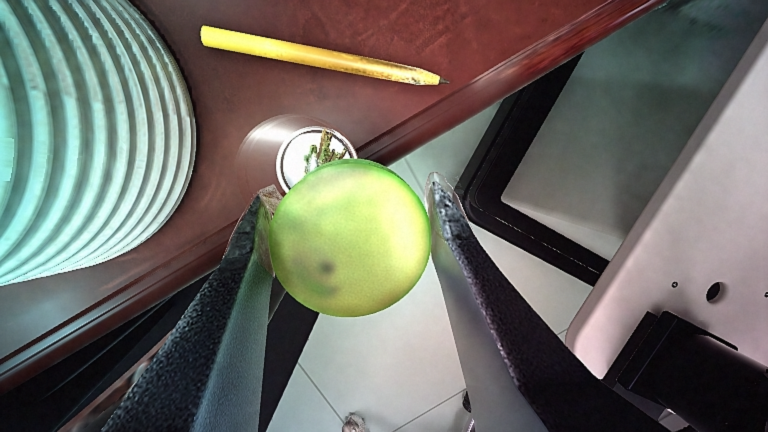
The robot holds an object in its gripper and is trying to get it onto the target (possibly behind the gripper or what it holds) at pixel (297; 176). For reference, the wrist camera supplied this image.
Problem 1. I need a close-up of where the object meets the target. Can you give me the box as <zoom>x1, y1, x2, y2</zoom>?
<zoom>190, 10, 590, 410</zoom>
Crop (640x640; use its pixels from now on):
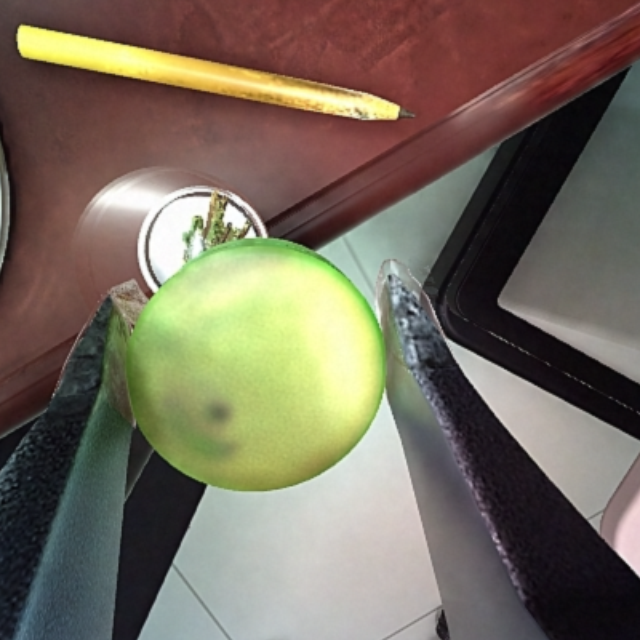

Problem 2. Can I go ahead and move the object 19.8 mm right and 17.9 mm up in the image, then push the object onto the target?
Not yet. That move goes the wrong way. Swing the object's rear end 4° up in the image, pivoting on its leading end. Shift the object 19.8 mm left and 17.9 mm up in the image. Then slide it straight on.

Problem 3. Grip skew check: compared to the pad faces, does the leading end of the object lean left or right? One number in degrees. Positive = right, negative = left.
-1
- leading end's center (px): [260, 350]
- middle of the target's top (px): [171, 266]
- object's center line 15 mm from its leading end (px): [262, 373]
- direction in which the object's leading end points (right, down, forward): [-0.12, -0.26, 0.96]
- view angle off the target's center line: 10°

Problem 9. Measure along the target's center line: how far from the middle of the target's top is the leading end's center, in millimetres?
Hard to tell when looking along the axis: about 8 to 21 mm. A side view would help.
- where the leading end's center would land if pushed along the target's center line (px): [259, 340]
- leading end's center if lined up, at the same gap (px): [164, 270]
